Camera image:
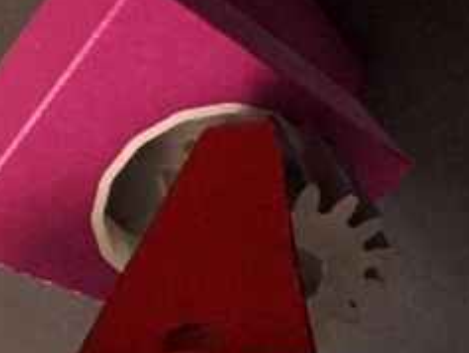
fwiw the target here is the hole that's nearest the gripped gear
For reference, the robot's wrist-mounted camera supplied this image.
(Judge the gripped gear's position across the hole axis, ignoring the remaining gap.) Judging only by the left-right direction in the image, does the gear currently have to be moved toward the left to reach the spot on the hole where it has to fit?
Yes
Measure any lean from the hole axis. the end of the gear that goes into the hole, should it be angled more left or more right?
left
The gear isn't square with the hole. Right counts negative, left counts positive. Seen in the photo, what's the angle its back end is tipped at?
2.4°
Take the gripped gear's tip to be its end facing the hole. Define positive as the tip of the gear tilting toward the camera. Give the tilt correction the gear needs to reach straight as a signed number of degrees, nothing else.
4.1
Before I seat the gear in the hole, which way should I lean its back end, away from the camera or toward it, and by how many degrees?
Away from the camera, by 4.1 degrees.
